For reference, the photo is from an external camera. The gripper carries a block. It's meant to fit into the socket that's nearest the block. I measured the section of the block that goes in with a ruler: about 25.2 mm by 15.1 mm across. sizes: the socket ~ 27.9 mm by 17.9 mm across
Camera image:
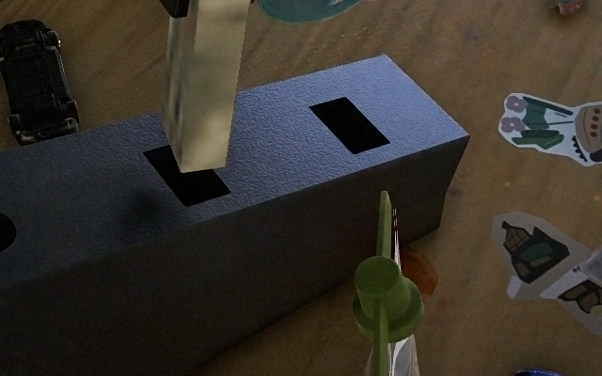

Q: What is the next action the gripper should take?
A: Tilt the block's tail end 4 degrees to the right and 3 degrees away from the viewer, pivoting on its leading end. Turn it 15 degrees anticlockwise, as seen from its tail end. Then guide it straight in.
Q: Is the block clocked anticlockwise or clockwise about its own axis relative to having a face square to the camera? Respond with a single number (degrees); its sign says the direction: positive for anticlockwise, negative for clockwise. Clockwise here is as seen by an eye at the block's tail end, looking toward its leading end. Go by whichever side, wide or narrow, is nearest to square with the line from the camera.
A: 20
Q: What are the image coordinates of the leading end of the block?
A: (192, 143)
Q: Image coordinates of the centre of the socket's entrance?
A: (186, 172)
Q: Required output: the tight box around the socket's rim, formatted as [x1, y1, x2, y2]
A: [142, 139, 232, 207]
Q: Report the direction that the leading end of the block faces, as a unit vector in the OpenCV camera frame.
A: [-0.15, 0.70, 0.70]
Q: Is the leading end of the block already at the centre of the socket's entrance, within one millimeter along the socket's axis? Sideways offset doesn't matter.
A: No
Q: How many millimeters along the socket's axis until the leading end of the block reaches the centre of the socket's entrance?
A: 12.6 mm
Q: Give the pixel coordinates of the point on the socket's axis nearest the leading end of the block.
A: (192, 143)
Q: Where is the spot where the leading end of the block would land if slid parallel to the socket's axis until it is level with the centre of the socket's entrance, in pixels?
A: (186, 172)
